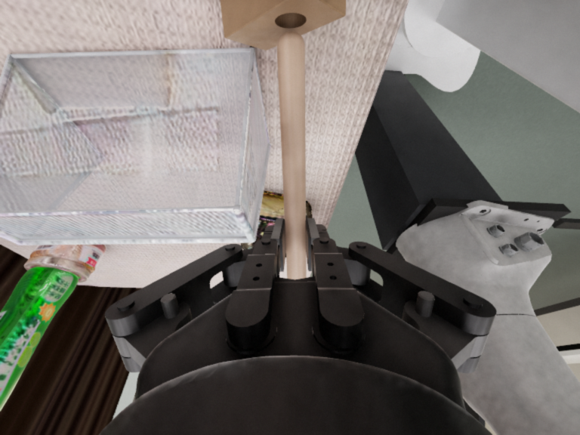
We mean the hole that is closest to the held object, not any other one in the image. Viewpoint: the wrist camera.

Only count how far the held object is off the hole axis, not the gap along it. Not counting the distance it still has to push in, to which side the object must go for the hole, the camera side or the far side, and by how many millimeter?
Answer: To the camera side, 2.1 mm.

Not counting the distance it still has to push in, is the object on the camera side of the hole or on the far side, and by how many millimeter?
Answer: On the far side, 2.1 mm.

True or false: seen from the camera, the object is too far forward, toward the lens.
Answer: False
